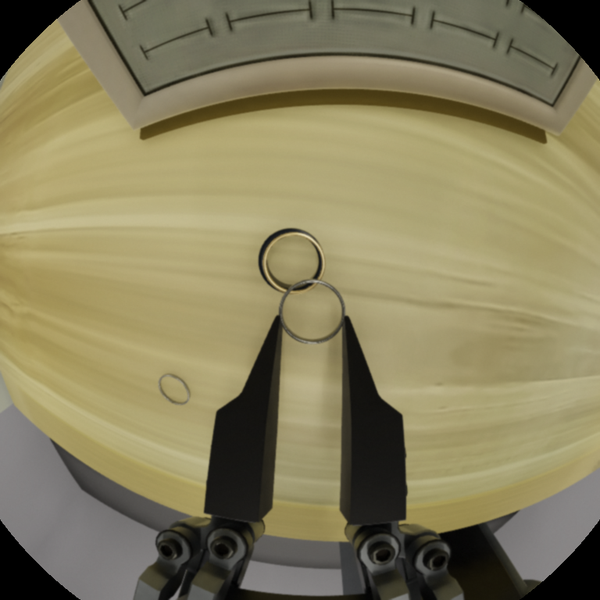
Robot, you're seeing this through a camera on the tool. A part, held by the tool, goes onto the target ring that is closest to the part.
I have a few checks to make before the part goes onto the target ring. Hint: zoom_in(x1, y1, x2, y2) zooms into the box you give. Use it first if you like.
zoom_in(170, 170, 410, 410)
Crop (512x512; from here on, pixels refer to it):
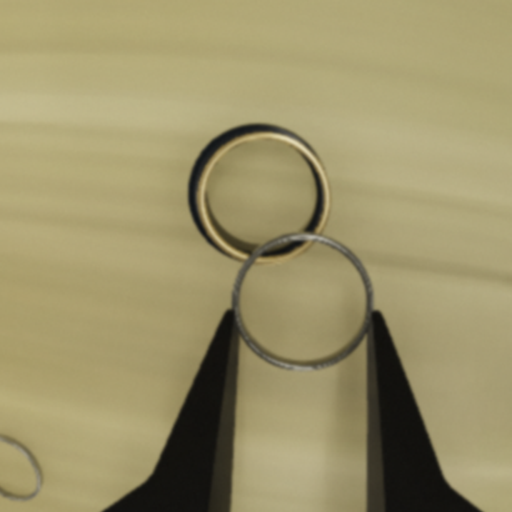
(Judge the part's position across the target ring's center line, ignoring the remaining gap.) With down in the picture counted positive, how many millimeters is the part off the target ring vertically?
14.2 mm
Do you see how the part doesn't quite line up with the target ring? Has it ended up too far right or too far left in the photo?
It's ended up too far right.
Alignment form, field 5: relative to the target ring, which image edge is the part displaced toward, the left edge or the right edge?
Right edge
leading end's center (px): (302, 300)
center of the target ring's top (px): (263, 199)
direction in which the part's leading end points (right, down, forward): [0.06, -0.21, 0.98]
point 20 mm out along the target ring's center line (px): (247, 219)
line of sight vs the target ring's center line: 9 deg
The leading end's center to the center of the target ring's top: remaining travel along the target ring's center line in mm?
Unclear from nearly end-on: roughly 4 to 15 mm. A look from the side would help.
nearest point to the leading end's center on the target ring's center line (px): (258, 205)
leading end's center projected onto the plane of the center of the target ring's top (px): (304, 287)
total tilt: 3 deg
